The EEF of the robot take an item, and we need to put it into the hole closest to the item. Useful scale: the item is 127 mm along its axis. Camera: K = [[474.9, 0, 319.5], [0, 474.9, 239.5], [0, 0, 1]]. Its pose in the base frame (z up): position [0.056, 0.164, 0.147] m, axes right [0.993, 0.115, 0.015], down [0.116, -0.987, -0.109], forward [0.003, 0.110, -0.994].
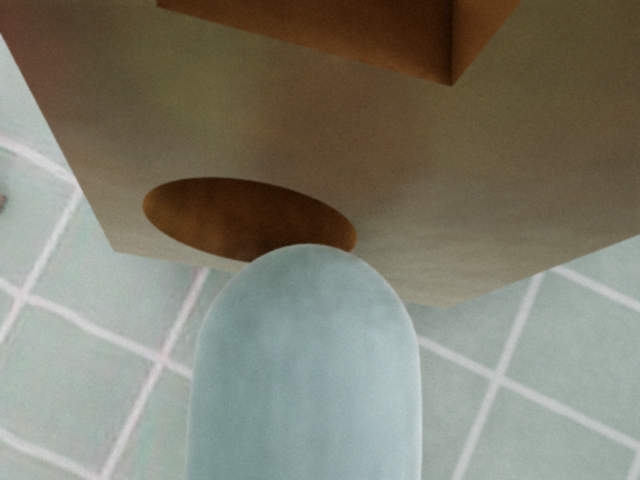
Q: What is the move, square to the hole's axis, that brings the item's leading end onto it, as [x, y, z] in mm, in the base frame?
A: [-9.1, 0.1, 0.3]
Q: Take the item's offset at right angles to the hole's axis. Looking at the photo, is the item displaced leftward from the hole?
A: No
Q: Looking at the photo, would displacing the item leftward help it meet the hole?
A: Yes
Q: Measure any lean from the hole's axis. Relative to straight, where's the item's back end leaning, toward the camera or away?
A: It's leaning away from the camera.
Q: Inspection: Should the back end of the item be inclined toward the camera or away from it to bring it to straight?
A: The back end should be inclined 3.8° toward the camera.
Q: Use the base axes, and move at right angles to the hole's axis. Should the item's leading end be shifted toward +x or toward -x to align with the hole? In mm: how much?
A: 9 mm -x
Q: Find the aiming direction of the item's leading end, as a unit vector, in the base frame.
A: [-0.08, 0.98, -0.17]
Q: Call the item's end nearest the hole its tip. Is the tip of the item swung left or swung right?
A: It's swung left.
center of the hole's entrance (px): (252, 230)
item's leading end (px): (311, 247)
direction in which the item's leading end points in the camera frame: [0.03, -0.96, 0.28]
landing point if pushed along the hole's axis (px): (313, 238)
